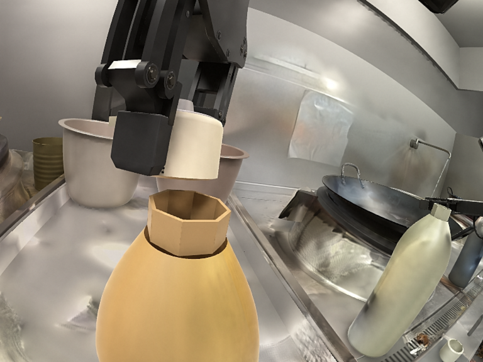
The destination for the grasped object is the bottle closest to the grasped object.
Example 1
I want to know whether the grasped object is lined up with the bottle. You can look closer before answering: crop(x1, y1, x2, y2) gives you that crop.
crop(60, 60, 270, 270)
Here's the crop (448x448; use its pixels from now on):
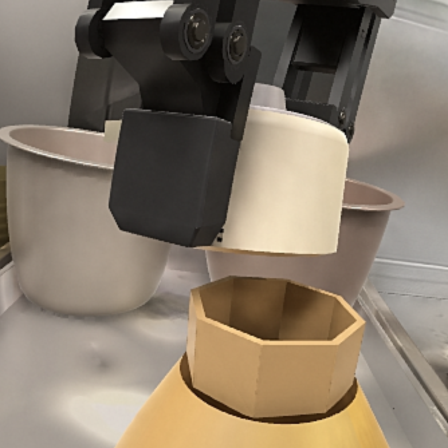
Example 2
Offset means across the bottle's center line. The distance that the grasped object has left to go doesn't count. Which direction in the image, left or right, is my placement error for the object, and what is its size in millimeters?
Left, 8.0 mm
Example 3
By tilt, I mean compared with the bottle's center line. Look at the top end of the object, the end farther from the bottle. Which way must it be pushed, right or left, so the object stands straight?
Right
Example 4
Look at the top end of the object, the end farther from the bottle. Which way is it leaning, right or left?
Left
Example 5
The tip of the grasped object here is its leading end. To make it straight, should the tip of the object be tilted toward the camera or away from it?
The tip should be tilted 10° away from the camera.
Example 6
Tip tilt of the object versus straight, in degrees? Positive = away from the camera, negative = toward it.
-10°
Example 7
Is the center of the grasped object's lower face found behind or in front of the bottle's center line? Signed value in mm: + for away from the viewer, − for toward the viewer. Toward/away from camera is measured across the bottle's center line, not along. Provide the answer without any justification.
11.8
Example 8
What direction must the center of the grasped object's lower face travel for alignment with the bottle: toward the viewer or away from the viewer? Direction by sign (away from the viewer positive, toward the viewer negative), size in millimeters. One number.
-11.8
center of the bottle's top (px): (276, 306)
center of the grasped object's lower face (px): (240, 246)
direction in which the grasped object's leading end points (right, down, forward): [-0.13, 0.99, 0.08]
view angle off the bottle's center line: 68°
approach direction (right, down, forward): [-0.21, 0.95, 0.24]
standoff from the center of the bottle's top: 6.5 mm
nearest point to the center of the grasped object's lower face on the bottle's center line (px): (281, 271)
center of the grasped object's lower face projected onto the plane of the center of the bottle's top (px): (236, 278)
